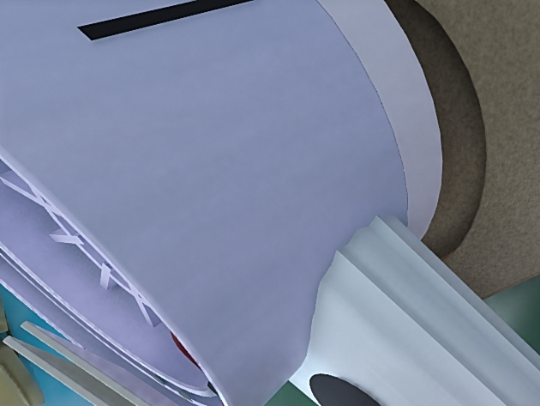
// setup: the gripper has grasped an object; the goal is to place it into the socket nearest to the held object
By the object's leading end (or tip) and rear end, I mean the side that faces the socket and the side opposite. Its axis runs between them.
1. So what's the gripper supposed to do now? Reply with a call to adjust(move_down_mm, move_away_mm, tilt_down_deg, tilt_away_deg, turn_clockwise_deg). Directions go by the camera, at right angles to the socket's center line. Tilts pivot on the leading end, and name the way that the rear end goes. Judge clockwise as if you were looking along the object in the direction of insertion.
adjust(7.1, 1.9, -12, -12, 0)
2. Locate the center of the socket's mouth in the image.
[349, 156]
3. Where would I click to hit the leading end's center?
[312, 129]
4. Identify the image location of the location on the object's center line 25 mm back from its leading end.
[216, 182]
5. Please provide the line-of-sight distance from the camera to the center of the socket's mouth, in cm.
11.1 cm
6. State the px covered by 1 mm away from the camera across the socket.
3.4
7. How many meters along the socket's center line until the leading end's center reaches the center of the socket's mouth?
0.0136 m
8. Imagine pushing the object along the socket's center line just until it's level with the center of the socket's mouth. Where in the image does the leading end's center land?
[346, 123]
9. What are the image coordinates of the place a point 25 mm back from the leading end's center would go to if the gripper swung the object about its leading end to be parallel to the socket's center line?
[218, 145]
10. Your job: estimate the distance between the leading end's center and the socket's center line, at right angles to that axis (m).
0.0074
